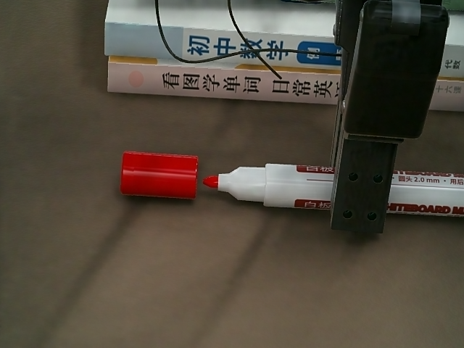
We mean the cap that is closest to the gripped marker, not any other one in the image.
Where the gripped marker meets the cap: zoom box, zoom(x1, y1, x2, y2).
zoom(180, 130, 280, 230)
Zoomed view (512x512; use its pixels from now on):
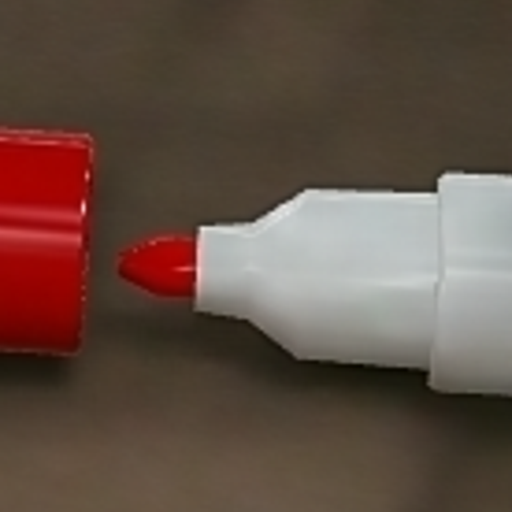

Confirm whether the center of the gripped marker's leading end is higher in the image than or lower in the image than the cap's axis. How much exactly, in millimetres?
Lower, 1.3 mm

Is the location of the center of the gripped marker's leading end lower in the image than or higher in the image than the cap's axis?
Lower

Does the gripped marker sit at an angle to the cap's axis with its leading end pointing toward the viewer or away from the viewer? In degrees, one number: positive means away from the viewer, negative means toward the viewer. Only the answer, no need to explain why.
1
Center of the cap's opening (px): (86, 245)
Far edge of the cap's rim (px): (87, 245)
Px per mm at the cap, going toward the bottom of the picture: 13.2
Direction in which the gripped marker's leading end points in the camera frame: [-1.00, -0.05, -0.01]
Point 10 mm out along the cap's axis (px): (218, 254)
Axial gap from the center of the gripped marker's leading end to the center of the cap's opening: 2.4 mm
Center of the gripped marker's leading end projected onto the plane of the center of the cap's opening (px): (85, 262)
